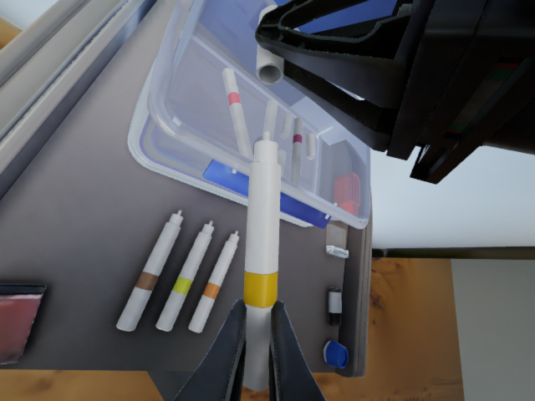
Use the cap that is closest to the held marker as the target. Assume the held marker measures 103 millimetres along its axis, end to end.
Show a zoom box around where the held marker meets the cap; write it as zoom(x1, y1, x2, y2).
zoom(150, 0, 410, 260)
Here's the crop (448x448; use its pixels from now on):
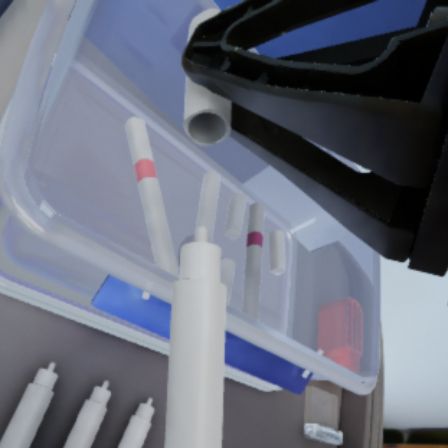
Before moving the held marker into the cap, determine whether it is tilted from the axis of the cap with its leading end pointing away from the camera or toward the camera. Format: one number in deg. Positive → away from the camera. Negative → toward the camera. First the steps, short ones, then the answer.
If it were straight, the held marker would be seen about 59° from end-on
It's seen about 66° from end-on
Its tail end leans 66 - 59 = 7° away from the camera, so its leading end points toward the camera
=> -7
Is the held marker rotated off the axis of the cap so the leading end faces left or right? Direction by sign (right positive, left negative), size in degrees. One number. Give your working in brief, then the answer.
Leading end at (202,226)
50 mm back along its center line: (194,423)
If it were straight, that would be at (195,423)
The difference has a component of 1.0 px left
At about 4.26 px/mm, that's 1.0 / 4.26 = 0.2 mm
Its tail end leans asin(0.2 / 50) = 0° that way
=> 0
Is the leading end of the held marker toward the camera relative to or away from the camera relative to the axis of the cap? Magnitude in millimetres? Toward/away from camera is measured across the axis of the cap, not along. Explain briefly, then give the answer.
Leading end at (202,226), cap at (207,128)
Gap along the axis ≈ 33.7 mm
Pushed straight in, it lands at (205,117)
Its miss has a component of 10.5 px toward the camera
Scale that way ≈ 2.82 px/mm
Offset = 10.5 / 2.82 = 3.7 mm
=> Toward, 3.7 mm
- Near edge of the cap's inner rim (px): (207,112)
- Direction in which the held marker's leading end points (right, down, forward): [0.04, -0.99, 0.12]
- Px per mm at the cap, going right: 3.5
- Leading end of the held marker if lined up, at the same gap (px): (203,233)
